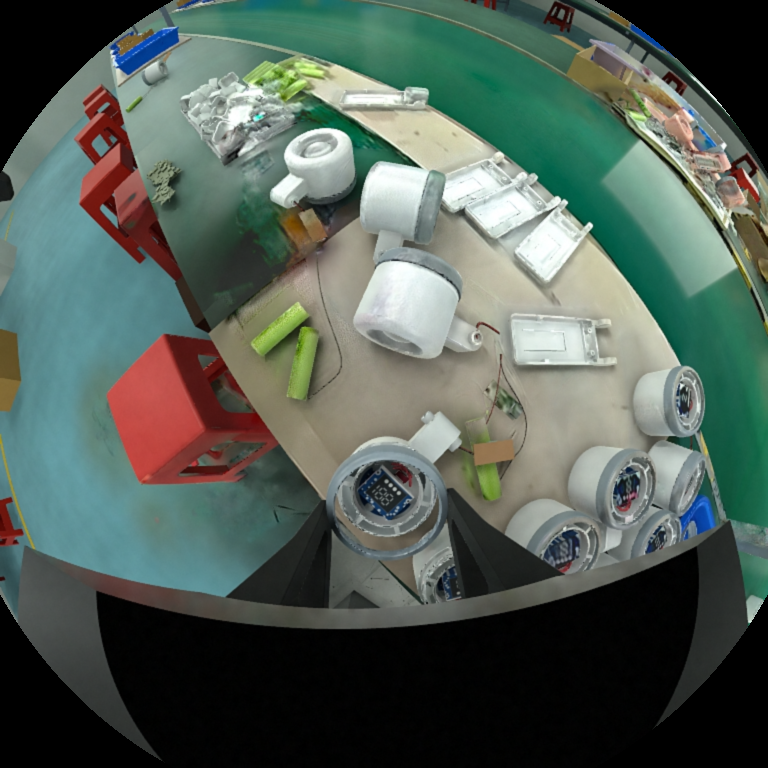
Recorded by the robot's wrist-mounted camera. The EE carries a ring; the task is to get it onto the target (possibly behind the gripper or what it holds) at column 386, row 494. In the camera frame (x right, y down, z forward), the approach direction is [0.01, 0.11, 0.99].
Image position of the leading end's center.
[387, 502]

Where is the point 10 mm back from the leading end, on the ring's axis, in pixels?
[387, 510]

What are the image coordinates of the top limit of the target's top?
[386, 448]

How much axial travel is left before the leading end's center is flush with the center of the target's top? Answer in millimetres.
Unclear from nearly end-on: probably 4 to 22 mm. A side view would settle it.

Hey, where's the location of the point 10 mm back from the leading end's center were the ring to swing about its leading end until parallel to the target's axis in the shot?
[387, 508]

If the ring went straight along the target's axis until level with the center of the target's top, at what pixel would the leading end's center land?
[387, 495]

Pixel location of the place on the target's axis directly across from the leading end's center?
[386, 502]

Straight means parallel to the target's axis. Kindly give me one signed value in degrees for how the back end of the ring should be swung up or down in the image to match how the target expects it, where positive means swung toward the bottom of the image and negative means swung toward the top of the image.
-6.0°

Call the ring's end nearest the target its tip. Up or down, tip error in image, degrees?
Up 6.0°

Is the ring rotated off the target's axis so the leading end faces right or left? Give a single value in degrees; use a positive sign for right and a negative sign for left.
-0.4
